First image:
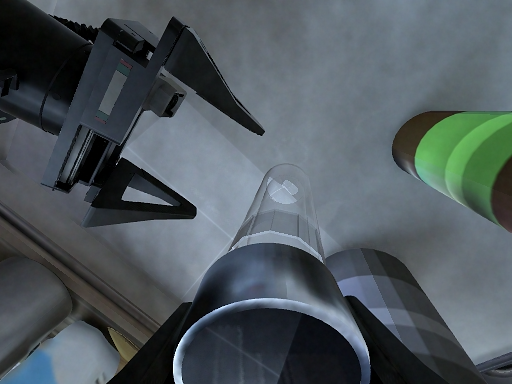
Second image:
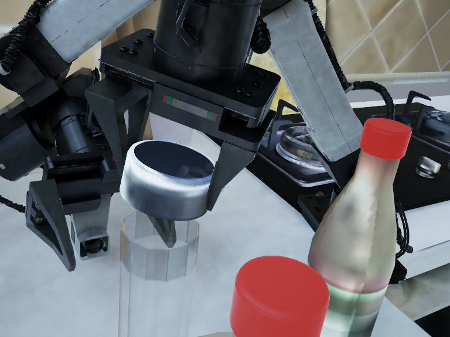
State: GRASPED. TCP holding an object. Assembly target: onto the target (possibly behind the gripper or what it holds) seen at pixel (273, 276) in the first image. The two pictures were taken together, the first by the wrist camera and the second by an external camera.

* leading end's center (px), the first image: (268,306)
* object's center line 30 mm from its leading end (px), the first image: (269,377)
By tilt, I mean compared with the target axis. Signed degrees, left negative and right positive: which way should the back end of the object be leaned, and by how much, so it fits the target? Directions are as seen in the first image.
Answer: -8°
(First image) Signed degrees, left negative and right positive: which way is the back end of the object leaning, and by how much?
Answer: +8°
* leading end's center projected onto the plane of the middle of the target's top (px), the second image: (163,224)
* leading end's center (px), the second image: (165,196)
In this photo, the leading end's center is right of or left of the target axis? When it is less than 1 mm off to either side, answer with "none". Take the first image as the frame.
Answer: none
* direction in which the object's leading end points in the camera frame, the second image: [-0.27, 0.88, 0.38]
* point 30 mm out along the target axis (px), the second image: (163,192)
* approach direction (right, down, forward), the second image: [-0.11, 0.89, 0.43]
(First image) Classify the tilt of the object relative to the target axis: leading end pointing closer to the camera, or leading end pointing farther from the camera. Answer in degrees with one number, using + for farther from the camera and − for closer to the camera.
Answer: +6
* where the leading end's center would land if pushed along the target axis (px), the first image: (273,270)
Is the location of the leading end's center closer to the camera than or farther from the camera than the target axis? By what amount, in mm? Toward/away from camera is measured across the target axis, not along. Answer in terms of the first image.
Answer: closer, 4 mm
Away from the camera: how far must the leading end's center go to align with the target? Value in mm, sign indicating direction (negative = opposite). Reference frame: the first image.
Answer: +4
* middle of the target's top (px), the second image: (161,227)
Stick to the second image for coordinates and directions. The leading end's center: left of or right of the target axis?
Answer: right
